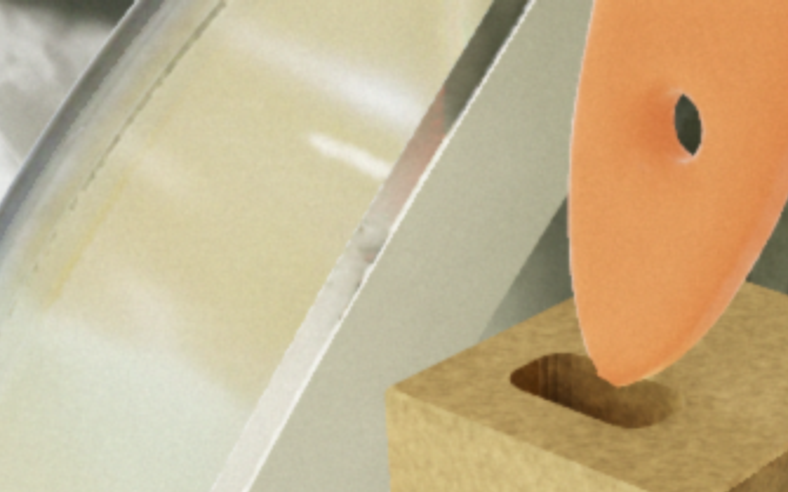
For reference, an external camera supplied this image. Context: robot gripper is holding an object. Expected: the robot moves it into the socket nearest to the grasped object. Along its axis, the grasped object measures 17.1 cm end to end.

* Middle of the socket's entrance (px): x=597, y=389
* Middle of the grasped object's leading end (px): x=622, y=377
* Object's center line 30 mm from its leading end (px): x=698, y=82
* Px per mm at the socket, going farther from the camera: 4.6
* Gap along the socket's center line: 0.3 cm
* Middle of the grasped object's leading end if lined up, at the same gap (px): x=597, y=365
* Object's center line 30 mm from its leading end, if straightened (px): x=628, y=73
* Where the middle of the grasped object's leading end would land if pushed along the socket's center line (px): x=621, y=401

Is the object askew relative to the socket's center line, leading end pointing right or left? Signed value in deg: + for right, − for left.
-12

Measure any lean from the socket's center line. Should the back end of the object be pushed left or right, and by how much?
Left, 12°

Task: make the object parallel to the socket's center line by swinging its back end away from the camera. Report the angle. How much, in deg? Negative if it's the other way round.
-1

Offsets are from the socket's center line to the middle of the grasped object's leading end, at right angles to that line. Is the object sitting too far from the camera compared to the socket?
No

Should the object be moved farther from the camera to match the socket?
Yes
